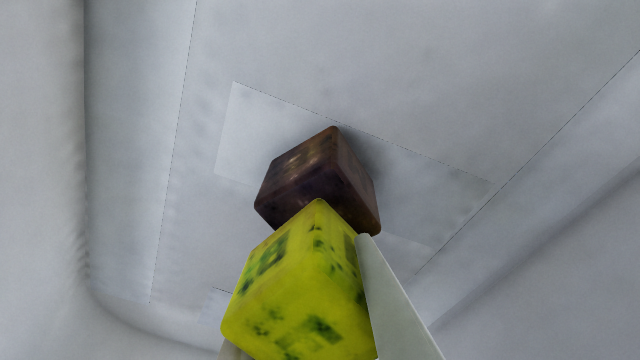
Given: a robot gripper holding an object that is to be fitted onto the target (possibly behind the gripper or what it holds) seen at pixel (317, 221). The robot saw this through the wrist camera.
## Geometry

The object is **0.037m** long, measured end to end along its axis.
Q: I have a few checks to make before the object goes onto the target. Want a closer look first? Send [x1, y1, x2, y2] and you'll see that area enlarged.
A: [150, 80, 430, 360]
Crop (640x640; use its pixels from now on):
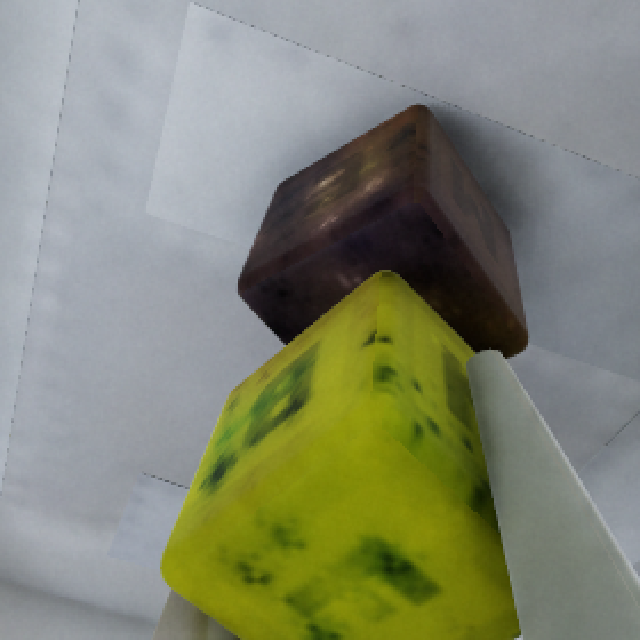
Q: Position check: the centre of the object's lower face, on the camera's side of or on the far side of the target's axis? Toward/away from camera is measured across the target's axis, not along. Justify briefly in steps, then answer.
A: Leading end at (380, 398), target at (383, 324)
Gap along the axis ≈ 4.7 mm
Pushed straight on, it lands at (381, 377)
Its miss has a component of 53.3 px away from the camera
Scale that way ≈ 4.44 px/mm
Offset = 53.3 / 4.44 = 12.0 mm
So: far side
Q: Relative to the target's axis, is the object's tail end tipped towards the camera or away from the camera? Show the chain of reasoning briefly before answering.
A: Leading end at (380, 398)
30 mm back along its center line: (371, 547)
If it were straight, that would be at (363, 577)
The difference has a component of 25.7 px towards the camera
At about 4.53 px/mm, that's 25.7 / 4.53 = 5.7 mm
Its tail end leans asin(5.7 / 30) = 11° that way, so its leading end points away from the camera
So: towards
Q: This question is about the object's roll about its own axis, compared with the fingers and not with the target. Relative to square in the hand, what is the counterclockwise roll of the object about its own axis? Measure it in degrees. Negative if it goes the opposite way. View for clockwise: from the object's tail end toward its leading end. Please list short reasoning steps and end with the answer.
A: Across its leading end, its midline runs from (303, 327) to (450, 463)
Square in the fingers, that would run from (322, 315) to (432, 473)
So it's rolled about 12° counterclockwise
So: 12
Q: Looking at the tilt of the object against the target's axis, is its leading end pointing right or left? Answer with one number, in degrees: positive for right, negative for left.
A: -1
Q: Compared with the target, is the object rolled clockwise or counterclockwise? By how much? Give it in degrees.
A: counterclockwise, 10 deg
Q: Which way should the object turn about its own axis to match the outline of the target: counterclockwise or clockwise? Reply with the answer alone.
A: clockwise
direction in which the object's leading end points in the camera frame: [0.02, -0.37, 0.93]
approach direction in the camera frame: [0.06, -0.54, 0.84]
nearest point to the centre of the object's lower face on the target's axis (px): (381, 344)
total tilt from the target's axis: 11 deg
